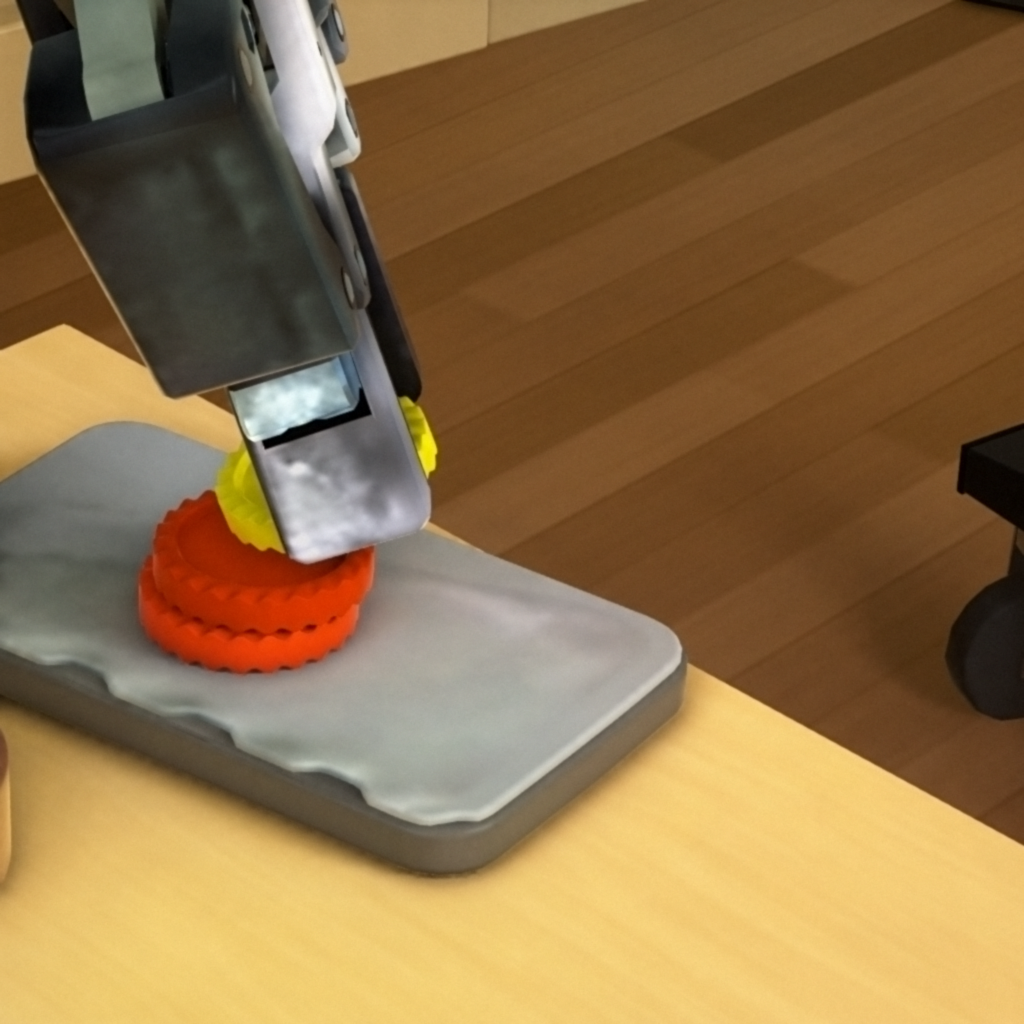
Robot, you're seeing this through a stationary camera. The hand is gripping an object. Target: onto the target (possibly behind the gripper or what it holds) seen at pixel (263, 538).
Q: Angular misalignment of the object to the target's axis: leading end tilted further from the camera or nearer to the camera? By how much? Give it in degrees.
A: 1° further
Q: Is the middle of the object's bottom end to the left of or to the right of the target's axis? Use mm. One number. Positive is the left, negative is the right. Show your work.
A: Leading end at (332, 486), target at (263, 538)
Gap along the axis ≈ 8.2 mm
Pushed straight on, it lands at (331, 534)
Its miss has a component of 67.8 px to the right
Scale that way ≈ 6.91 px/mm
Offset = 67.8 / 6.91 = 9.8 mm
Answer: -9.8
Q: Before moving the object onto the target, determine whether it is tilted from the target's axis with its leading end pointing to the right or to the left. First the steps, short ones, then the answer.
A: Leading end at (332, 486)
10 mm back along its center line: (309, 430)
If it were straight, that would be at (334, 426)
The difference has a component of 24.5 px to the left
At about 7.02 px/mm, that's 24.5 / 7.02 = 3.5 mm
Its tail end leans asin(3.5 / 10) = 20° that way, so its leading end points to the right
Answer: right
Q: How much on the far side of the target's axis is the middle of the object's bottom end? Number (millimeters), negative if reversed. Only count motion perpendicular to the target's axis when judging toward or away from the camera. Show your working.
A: Leading end at (332, 486), target at (263, 538)
Gap along the axis ≈ 8.2 mm
Pushed straight on, it lands at (331, 534)
Its miss has a component of 4.6 px further from the camera
Scale that way ≈ 3.66 px/mm
Offset = 4.6 / 3.66 = 1.3 mm
Answer: 1.3
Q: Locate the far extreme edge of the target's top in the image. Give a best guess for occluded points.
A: (265, 480)
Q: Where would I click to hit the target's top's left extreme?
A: (152, 536)
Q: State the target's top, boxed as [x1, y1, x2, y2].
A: [153, 481, 373, 597]
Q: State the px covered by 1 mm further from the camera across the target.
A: 3.7
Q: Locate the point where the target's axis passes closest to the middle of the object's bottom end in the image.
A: (264, 489)
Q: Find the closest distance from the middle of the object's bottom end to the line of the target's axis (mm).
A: 9.9
